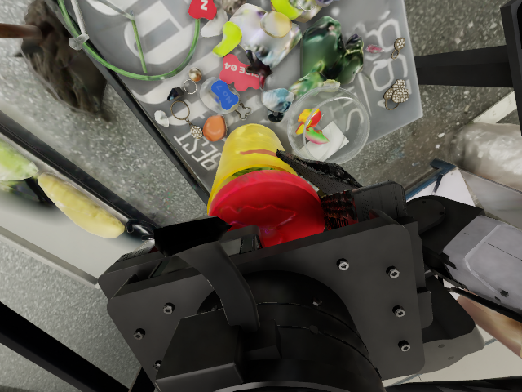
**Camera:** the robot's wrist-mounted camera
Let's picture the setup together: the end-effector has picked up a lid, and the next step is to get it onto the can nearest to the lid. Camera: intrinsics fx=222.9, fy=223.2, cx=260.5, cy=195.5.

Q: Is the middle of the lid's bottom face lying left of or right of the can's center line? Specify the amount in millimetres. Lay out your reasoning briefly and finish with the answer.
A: Leading end at [265, 219], can at [259, 213]
Gap along the axis ≈ 8.6 mm
Pushed straight on, it lands at [264, 213]
Its miss has a component of 5.3 px right
Scale that way ≈ 1.23 px/mm
Offset = 5.3 / 1.23 = 4.3 mm
So: right, 4.3 mm

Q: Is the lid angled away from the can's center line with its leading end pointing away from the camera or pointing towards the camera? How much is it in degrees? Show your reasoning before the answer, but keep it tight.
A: Leading end at [265, 219]
10 mm back along its center line: [267, 228]
If it were straight, that would be at [266, 227]
The difference has a component of 1.5 px away from the camera
At about 1.1 px/mm, that's 1.5 / 1.1 = 1.4 mm
Its rear end leans asin(1.4 / 10) = 8° that way, so its leading end points towards the camera
So: towards, 8°

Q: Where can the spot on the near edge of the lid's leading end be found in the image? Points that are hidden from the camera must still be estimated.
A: [258, 170]

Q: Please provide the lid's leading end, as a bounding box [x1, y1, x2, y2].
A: [208, 170, 321, 257]

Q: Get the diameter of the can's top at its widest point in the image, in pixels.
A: 103 px

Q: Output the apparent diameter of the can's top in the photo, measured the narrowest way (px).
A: 88 px

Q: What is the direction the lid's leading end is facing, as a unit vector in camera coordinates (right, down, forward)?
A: [-0.09, -0.57, 0.81]
